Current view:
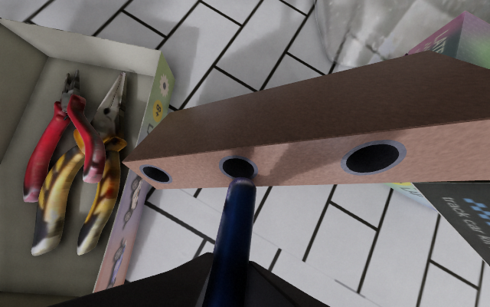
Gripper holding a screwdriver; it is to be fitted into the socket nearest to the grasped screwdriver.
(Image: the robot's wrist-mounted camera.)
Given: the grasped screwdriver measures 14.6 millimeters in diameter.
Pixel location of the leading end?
(243, 180)
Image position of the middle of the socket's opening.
(238, 169)
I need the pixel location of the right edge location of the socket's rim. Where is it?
(254, 172)
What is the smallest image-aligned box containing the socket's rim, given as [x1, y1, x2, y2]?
[222, 158, 254, 178]
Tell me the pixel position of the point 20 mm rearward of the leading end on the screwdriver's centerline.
(236, 220)
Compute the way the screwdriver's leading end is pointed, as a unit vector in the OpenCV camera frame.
[0.15, -0.77, 0.62]
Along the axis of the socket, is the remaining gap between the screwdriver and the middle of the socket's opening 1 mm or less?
yes
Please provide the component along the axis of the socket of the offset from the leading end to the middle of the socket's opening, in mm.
1
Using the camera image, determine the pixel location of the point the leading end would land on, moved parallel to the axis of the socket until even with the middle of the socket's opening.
(244, 178)
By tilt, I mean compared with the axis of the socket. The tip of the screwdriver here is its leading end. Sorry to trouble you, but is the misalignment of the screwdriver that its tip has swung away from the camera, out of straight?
No
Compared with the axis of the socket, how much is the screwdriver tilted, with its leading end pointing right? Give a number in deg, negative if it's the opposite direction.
-0.8
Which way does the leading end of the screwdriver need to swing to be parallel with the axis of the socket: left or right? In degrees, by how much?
0.8° right
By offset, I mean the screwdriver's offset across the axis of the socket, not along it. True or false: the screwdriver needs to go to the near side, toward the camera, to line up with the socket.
True
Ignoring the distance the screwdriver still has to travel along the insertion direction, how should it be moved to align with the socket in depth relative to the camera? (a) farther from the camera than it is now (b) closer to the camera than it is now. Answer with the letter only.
b
